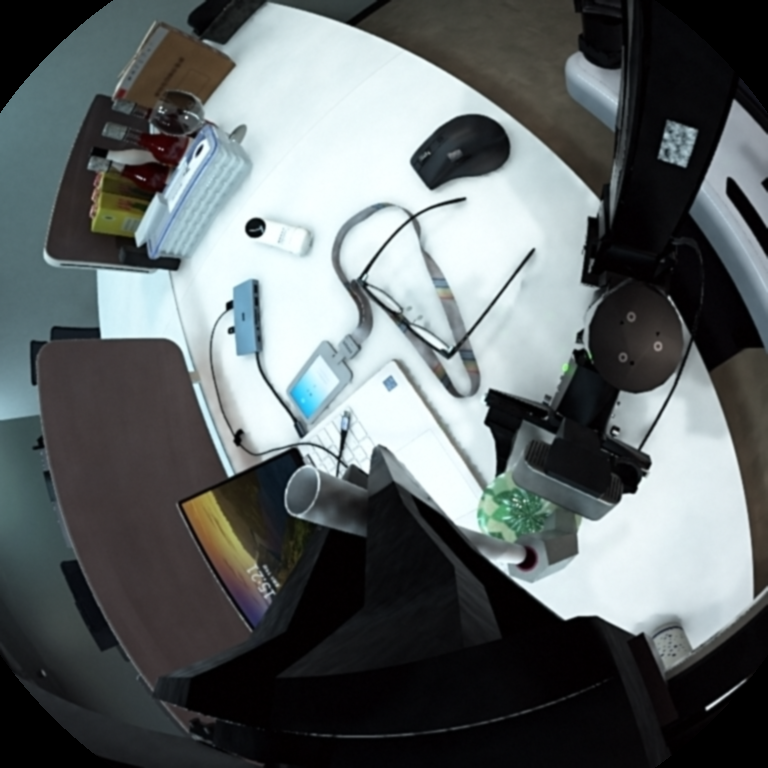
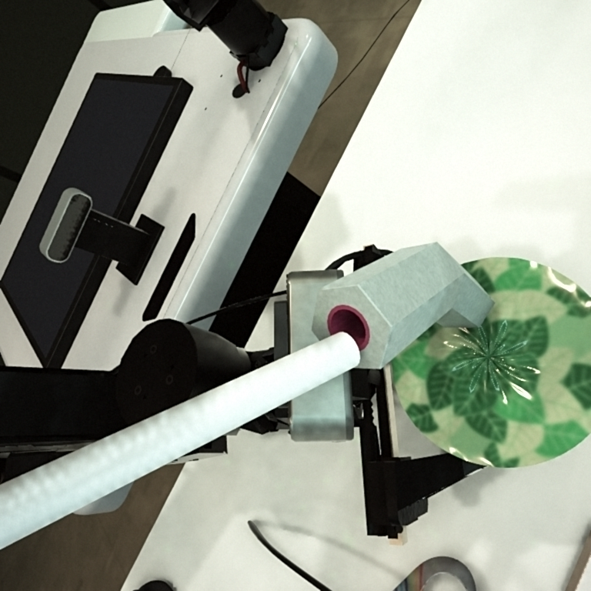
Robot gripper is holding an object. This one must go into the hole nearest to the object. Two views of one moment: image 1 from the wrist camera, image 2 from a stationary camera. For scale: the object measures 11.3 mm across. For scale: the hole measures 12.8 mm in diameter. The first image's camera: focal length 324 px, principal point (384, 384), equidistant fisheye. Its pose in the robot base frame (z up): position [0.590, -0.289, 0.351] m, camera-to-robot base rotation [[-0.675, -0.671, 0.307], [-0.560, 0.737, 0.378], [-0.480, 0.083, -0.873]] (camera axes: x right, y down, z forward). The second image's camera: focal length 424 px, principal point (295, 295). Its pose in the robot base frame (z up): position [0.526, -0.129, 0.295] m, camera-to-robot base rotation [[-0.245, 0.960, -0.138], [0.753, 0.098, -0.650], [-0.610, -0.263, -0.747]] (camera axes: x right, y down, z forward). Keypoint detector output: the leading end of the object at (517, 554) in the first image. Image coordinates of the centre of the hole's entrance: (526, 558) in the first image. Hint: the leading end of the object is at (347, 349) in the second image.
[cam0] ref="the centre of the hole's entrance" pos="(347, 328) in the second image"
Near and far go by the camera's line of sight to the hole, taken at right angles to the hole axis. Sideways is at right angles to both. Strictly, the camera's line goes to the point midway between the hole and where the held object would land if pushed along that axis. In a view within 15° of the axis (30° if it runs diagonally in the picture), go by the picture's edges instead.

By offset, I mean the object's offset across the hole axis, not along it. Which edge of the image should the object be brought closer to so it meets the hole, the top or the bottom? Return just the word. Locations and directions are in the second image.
top

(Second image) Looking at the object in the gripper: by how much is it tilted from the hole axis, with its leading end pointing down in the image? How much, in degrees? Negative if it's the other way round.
+8

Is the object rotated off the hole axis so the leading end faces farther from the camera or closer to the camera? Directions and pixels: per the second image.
closer

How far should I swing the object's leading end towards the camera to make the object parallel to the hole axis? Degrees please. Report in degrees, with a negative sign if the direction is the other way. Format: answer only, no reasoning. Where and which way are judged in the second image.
-13
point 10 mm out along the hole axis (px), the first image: (518, 561)
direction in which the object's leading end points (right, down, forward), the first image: [0.61, 0.50, 0.62]
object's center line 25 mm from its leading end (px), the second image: (278, 382)
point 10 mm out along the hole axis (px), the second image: (328, 341)
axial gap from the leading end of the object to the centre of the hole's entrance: 3.9 mm
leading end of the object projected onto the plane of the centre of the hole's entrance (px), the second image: (354, 344)
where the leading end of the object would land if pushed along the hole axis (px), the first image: (520, 553)

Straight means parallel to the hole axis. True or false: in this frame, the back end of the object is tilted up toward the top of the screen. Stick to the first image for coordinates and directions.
True

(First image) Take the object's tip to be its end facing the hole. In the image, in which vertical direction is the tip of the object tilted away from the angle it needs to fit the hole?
Down
